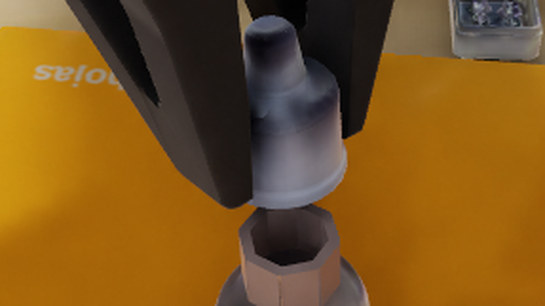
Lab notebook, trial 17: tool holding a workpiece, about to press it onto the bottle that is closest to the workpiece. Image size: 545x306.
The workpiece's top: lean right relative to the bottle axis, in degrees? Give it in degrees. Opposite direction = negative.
-2

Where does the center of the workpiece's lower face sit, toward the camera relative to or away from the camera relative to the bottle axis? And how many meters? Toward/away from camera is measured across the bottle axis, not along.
0.0105 m away

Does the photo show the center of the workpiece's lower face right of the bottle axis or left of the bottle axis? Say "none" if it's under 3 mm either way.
none

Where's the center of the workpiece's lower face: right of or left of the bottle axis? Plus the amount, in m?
0.0005 m left

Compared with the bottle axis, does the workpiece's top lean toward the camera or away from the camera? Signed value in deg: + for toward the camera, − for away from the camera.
-4

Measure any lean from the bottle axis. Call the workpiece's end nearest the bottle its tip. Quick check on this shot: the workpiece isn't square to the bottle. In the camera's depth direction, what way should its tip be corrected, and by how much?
Away from the camera, 4°

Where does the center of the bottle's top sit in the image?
(289, 235)

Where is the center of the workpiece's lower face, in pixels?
(282, 165)

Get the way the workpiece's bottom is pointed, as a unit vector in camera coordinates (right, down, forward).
[0.04, 0.77, 0.64]

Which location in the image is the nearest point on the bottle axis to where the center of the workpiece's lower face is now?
(288, 226)

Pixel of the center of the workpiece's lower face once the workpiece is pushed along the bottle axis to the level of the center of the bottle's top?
(282, 175)

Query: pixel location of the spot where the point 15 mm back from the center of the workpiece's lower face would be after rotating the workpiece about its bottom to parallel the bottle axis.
(278, 78)
